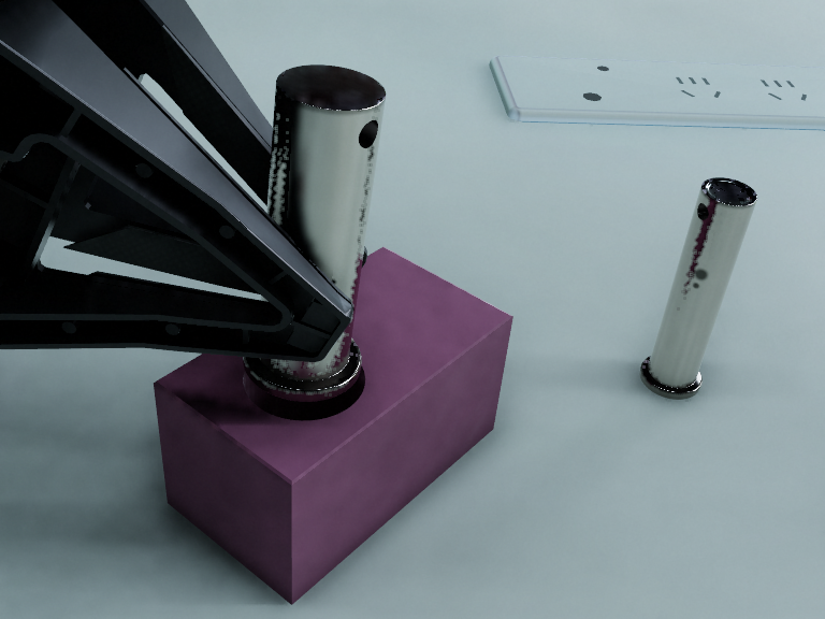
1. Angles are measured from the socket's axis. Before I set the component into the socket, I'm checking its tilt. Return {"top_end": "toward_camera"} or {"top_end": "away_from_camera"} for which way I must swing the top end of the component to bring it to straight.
{"top_end": "toward_camera"}

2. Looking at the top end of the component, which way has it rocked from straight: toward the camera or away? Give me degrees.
Away from the camera, 2°

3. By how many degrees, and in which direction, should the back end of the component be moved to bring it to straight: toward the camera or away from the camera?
2°, toward the camera

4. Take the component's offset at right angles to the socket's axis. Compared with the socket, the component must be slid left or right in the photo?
Right

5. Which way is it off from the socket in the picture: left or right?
Left

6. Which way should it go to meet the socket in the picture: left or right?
Right

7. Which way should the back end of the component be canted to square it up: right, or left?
It should be canted left.

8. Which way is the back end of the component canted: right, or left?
It's canted right.
